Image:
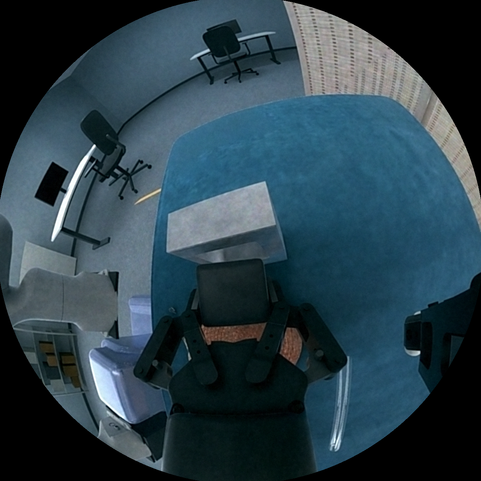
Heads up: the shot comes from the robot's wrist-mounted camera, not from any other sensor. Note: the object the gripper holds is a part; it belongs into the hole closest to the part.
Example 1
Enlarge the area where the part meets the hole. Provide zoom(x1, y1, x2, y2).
zoom(110, 180, 290, 360)
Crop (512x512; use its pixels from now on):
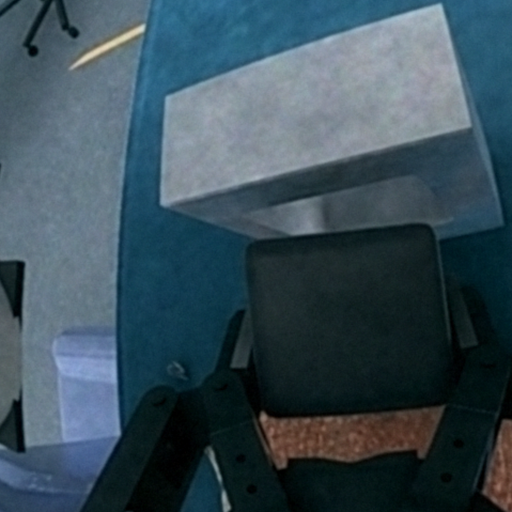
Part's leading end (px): [345, 238]
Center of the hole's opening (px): [359, 219]
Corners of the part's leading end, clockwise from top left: [243, 238], [429, 213], [418, 237], [288, 254]
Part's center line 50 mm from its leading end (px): [364, 379]
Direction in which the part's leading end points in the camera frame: [-0.13, -0.96, 0.25]
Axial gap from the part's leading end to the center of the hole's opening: 6 mm
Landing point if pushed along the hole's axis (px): [343, 220]
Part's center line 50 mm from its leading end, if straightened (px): [362, 381]
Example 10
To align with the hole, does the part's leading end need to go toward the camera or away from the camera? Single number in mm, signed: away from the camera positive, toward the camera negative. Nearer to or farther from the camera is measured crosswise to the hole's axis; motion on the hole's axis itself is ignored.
0
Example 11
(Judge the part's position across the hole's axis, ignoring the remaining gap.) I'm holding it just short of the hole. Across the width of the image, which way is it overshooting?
To the left.
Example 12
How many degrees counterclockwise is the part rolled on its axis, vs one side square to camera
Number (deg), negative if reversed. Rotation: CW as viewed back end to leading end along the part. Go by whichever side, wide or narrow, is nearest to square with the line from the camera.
4.9
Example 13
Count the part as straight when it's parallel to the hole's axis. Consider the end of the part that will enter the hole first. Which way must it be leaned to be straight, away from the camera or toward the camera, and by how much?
Away from the camera, 5.8°
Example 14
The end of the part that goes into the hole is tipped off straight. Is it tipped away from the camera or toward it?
toward
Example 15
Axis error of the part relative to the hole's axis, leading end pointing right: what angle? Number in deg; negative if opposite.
-0.7
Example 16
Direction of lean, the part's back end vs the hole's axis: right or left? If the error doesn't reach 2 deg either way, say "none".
none
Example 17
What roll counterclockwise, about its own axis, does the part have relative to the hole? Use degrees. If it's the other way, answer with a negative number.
-15.6
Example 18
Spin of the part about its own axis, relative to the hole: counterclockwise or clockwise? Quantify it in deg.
Clockwise, 15.6 deg
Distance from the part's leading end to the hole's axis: 5 mm
